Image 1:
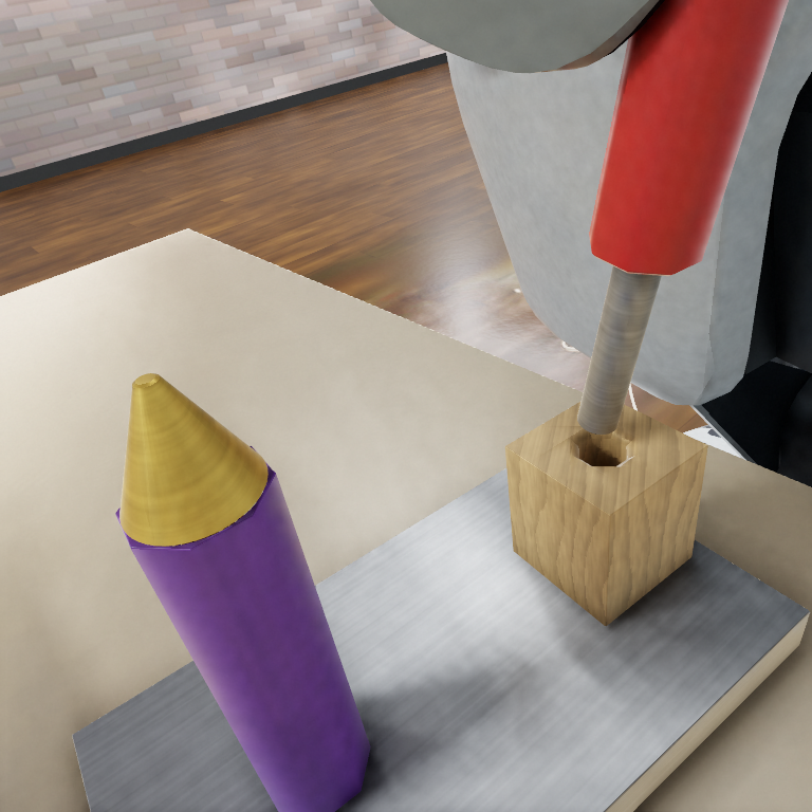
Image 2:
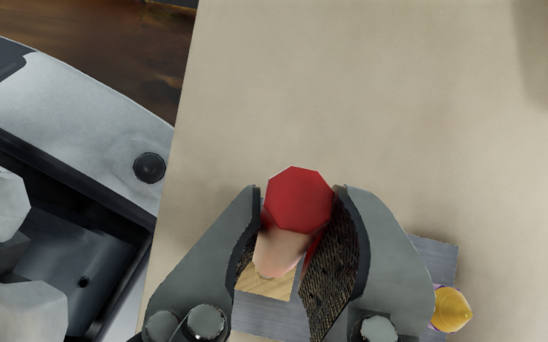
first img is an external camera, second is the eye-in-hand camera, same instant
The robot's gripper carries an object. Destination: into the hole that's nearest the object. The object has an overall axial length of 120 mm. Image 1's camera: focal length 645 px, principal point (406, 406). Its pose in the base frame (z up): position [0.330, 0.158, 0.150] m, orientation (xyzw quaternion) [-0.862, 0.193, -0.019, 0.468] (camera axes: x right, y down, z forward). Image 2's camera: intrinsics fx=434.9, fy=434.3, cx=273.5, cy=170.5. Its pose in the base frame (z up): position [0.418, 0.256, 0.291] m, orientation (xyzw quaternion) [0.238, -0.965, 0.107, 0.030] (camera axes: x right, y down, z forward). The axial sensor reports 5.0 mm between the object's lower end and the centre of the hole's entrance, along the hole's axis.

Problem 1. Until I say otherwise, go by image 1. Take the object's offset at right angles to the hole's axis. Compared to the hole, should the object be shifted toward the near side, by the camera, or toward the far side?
Toward the near side, 1.4 mm.

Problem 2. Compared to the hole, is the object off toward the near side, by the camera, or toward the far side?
Toward the far side, 1.4 mm.

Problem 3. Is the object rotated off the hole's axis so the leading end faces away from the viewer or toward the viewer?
Away

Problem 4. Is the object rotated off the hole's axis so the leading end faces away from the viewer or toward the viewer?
Away

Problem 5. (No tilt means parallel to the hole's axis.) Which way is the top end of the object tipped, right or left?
It's tipped right.

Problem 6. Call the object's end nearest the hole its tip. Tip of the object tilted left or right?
Left

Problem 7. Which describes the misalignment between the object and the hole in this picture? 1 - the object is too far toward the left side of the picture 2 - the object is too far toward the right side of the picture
1

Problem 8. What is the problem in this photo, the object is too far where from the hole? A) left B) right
A
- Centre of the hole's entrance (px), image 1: (603, 445)
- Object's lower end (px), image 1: (596, 423)
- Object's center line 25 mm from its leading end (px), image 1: (622, 324)
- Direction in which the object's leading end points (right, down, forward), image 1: [0.00, 0.76, 0.65]
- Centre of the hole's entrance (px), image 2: (267, 266)
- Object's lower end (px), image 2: (267, 270)
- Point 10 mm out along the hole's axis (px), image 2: (269, 266)
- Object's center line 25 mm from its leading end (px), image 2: (271, 261)
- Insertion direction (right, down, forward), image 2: [-0.11, 0.19, 0.98]
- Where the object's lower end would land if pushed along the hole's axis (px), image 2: (266, 270)
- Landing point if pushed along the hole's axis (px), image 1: (596, 441)

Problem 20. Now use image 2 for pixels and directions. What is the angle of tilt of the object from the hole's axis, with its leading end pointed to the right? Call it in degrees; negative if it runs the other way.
1

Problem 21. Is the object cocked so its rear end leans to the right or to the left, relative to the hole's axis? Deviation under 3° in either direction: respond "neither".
neither

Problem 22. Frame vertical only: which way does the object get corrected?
Toward the top
